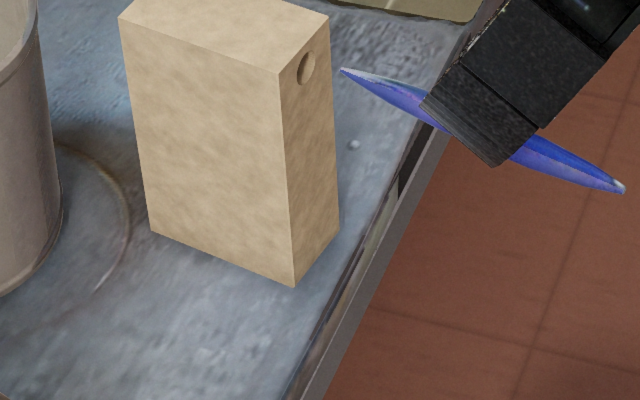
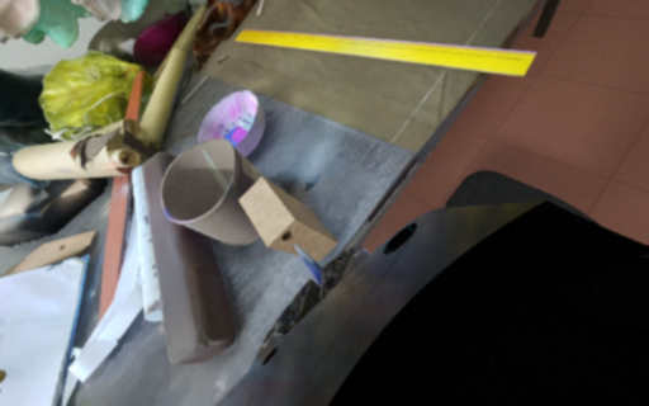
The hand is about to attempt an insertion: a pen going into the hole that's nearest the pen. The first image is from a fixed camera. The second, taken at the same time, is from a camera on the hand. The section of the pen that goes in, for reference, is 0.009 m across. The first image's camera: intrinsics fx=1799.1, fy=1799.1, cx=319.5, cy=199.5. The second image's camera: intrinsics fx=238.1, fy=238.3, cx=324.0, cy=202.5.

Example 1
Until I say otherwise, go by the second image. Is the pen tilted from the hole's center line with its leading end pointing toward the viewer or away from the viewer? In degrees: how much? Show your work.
If it were straight, the pen would be seen about 61° from end-on
It's seen about 68° from end-on
Its back end leans 68 - 61 = 7° away from the viewer, so its leading end points toward the viewer
Answer: toward, 7°

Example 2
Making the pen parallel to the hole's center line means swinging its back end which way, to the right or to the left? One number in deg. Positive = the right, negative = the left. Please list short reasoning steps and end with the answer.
Leading end at (294,243)
20 mm back along its center line: (312,265)
If it were straight, that would be at (309,265)
The difference has a component of 2.2 px to the right
At about 1.53 px/mm, that's 2.2 / 1.53 = 1.4 mm
Its back end leans asin(1.4 / 20) = 4° that way, so its leading end points to the left
Answer: -4

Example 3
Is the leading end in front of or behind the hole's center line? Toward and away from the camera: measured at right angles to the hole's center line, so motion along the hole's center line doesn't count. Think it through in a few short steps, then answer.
The second image: leading end at (294,243), hole at (288,235)
The first image: leading end at (340,69), hole at (306,67)
Let g be the gap along the axis, d the offset away from the second image's camera, and s the offset to the right in the second image
s ≈ 0.4 mm
In the second image it looks 7.5 mm out along the axis: 0.86 g + 0.52 d = 7.5
In the first image it looks -2.8 mm across the axis (down is positive): 0.89 d - 0.46 s = -2.8
Solving: g = 10.5 mm, d = -2.9 mm
Answer: in front
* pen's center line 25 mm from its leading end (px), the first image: (420,103)
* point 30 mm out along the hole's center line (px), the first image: (399,100)
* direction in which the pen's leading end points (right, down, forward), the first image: [-0.88, -0.40, 0.27]
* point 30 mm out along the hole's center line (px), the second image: (309,266)
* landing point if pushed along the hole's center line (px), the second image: (287,233)
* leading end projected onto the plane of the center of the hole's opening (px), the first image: (307,57)
